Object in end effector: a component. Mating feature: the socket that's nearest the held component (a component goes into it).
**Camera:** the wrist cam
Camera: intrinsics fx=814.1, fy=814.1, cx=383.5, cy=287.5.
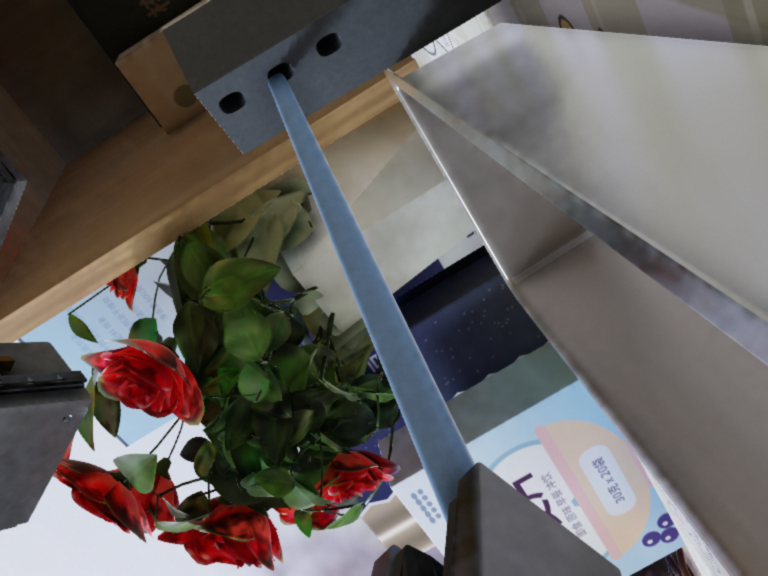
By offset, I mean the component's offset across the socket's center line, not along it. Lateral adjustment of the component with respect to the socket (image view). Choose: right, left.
Right
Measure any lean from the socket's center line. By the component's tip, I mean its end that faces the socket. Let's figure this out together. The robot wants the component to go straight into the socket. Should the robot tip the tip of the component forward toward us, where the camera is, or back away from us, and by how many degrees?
Forward toward us, 23 degrees.
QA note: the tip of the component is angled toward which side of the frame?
Right
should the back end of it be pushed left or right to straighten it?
right
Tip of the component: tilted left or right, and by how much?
Right by 2°
